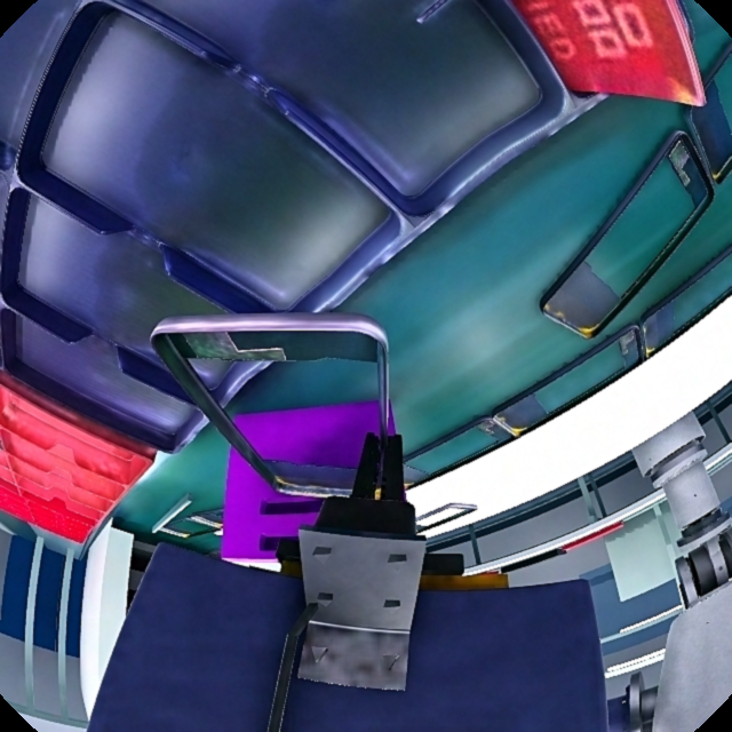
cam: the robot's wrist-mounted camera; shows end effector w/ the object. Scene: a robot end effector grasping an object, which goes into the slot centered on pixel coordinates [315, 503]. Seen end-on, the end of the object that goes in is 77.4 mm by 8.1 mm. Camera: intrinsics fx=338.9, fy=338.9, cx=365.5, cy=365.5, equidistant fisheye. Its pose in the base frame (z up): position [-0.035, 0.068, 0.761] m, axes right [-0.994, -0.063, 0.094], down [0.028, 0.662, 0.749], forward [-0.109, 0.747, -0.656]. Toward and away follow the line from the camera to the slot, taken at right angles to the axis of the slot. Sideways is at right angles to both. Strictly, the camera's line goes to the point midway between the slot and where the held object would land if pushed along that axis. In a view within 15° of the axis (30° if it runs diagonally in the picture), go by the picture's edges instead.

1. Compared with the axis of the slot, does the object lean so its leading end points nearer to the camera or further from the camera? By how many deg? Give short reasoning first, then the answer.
Leading end at (331, 493)
50 mm back along its center line: (318, 469)
If it were straight, that would be at (317, 464)
The difference has a component of 4.6 px nearer to the camera
At about 1.58 px/mm, that's 4.6 / 1.58 = 2.9 mm
Its back end leans asin(2.9 / 50) = 3° that way, so its leading end points further from the camera
Final answer: Further, 3 deg
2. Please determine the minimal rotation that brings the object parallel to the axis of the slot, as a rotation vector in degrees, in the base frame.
[4, 0, 0]
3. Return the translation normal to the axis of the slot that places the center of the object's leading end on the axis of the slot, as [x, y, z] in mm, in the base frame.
[12.1, 1.5, 5.3]
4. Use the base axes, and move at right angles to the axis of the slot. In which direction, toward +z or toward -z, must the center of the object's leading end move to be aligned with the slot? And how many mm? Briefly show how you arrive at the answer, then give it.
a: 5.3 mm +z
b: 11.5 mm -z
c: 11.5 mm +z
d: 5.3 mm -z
Move to the right ≈ -13.3 mm, along [-0.90, -0.11, -0.42]
Move further from the camera ≈ 0.3 mm, along [0.41, 0.05, -0.91]
z: -13.3 × -0.42 + 0.3 × -0.91 = 5.3 mm
Final answer: a
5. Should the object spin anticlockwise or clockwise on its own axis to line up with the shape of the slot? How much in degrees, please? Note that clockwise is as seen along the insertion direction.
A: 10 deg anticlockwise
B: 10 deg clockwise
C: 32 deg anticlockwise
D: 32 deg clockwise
A
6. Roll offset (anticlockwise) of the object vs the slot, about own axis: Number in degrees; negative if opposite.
-10
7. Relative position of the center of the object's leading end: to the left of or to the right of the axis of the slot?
Right
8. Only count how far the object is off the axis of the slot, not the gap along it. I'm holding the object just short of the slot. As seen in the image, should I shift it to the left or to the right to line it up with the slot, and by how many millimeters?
To the left, 13.3 mm
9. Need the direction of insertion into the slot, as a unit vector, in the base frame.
[-0.12, 0.99, 0.00]
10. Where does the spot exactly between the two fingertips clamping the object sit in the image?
(383, 445)
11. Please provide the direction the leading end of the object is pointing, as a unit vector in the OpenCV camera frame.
[0.05, 0.60, 0.79]
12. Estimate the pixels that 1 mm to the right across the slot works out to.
1.4
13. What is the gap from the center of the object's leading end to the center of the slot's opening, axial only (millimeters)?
5.1 mm
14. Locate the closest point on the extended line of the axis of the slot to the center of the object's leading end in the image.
(313, 501)
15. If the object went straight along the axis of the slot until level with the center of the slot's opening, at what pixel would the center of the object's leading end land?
(332, 495)
